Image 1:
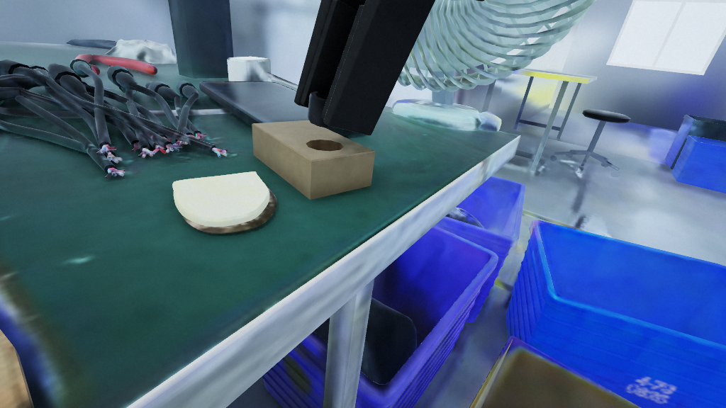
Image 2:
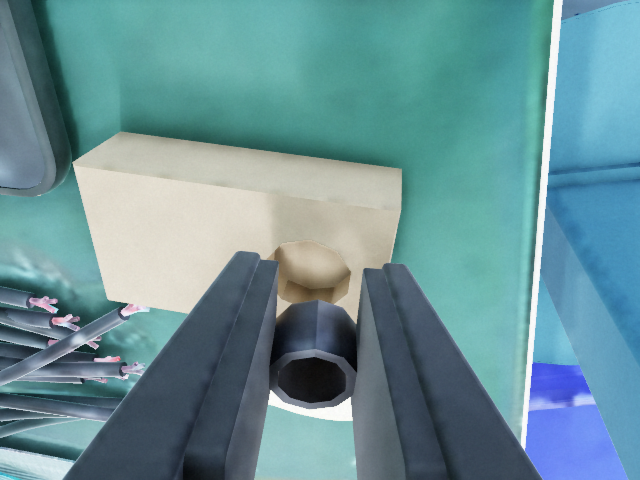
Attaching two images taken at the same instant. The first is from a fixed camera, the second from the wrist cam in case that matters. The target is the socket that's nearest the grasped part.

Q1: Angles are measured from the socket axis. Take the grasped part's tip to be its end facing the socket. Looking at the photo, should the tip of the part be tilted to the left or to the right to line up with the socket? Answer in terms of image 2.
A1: To the right.

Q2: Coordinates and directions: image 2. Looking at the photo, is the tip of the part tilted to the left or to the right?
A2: To the left.

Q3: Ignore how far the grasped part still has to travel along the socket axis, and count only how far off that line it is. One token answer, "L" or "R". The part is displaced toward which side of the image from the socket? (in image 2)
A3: R

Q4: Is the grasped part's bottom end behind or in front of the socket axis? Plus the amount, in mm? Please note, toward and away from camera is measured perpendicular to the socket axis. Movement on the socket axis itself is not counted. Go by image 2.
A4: Behind, 2.0 mm

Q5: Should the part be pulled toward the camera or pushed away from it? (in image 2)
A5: pulled
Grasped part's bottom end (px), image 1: (325,121)
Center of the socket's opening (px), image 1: (324,145)
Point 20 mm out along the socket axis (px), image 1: (327,99)
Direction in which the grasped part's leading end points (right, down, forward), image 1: [-0.17, 0.82, 0.54]
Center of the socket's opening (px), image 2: (307,276)
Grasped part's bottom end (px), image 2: (315,330)
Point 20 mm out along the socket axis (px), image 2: (284,353)
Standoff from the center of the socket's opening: 11.5 mm
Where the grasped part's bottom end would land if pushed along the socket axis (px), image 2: (324,289)
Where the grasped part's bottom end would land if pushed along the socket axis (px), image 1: (324,148)

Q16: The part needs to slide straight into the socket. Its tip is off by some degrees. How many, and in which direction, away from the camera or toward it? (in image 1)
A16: 6.4 degrees, away from the camera.

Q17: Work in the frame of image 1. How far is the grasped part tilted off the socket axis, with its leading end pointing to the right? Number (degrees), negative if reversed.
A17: -3.5

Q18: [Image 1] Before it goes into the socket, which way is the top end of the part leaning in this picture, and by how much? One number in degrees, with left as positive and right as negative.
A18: -3.5°
